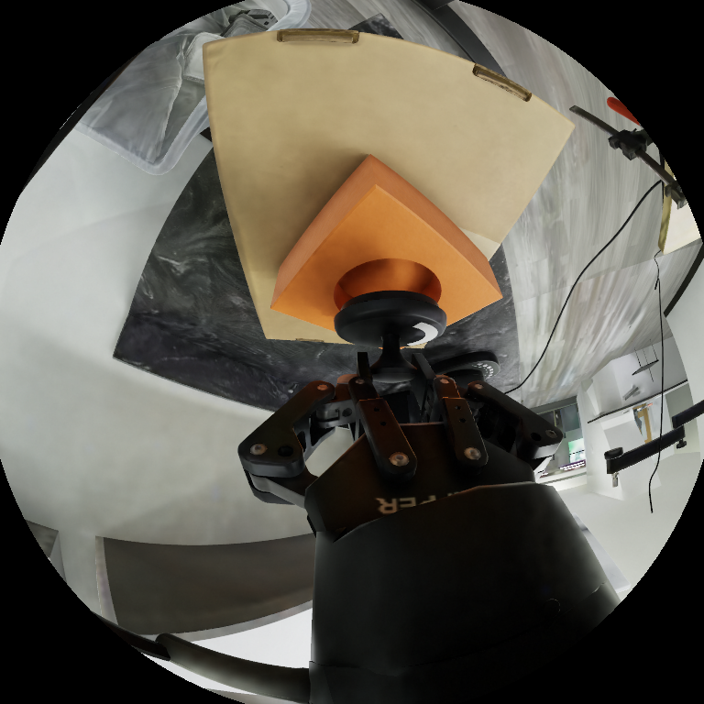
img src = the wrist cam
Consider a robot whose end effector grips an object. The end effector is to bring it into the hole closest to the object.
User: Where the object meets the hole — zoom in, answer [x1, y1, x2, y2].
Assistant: [280, 200, 510, 430]
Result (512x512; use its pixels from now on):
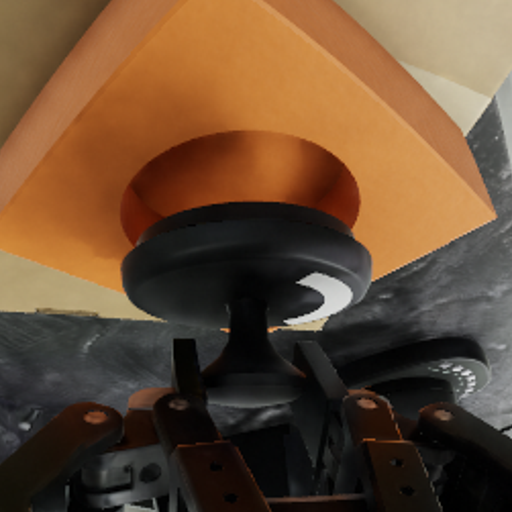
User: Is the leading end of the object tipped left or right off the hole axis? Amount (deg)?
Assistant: 2.6 degrees right
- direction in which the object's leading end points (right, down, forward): [0.01, -0.97, 0.23]
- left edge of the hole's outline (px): (123, 229)
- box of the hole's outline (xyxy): [120, 130, 360, 281]
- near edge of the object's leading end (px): (239, 201)
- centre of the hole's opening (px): (241, 218)
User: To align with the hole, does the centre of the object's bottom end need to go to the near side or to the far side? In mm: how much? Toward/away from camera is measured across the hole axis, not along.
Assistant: 0.6 mm to the near side
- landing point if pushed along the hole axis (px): (242, 219)
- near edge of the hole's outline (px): (231, 130)
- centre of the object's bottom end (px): (245, 251)
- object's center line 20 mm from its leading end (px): (248, 313)
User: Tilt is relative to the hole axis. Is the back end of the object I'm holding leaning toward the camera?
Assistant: No.
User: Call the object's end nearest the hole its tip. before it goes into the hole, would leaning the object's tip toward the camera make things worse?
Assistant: yes
